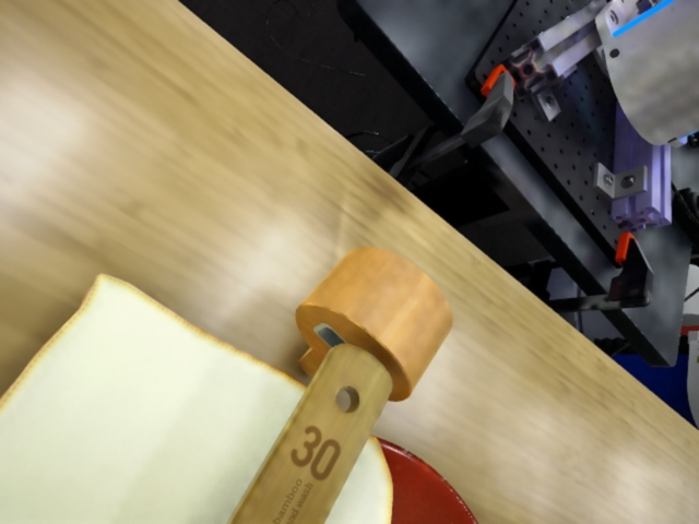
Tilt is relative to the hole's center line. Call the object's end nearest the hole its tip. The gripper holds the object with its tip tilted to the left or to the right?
The tip is tilted to the left.
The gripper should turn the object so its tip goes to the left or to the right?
So the tip goes to the right.
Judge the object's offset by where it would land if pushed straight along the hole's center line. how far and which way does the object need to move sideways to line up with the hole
5.5 mm left
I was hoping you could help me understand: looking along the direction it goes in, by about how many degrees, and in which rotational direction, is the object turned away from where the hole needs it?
4° counterclockwise
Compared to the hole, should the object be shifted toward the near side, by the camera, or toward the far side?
Toward the far side, 17.8 mm.
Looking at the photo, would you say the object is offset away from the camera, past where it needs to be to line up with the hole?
No
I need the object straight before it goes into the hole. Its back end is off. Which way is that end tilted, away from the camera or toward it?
Away from the camera.
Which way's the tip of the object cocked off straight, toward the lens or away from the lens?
Toward
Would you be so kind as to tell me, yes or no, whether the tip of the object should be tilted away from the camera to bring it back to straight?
Yes
